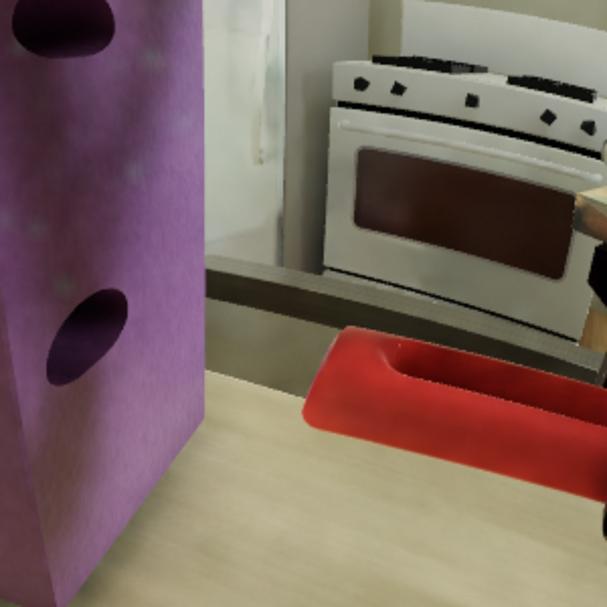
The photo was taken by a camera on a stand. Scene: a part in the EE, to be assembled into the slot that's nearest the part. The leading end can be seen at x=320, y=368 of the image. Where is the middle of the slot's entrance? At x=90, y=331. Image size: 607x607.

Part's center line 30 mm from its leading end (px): x=560, y=428
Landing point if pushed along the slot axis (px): x=87, y=331
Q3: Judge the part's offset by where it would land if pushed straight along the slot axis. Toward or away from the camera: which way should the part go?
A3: Away from the camera
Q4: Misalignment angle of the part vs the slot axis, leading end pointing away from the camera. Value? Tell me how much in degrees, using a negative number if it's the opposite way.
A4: +3
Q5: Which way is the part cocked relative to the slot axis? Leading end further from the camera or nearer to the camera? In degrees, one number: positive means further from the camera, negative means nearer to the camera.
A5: +3
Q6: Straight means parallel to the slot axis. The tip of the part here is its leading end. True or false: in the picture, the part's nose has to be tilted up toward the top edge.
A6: False
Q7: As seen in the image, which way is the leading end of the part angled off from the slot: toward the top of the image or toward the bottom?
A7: top
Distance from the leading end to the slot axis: 1 mm
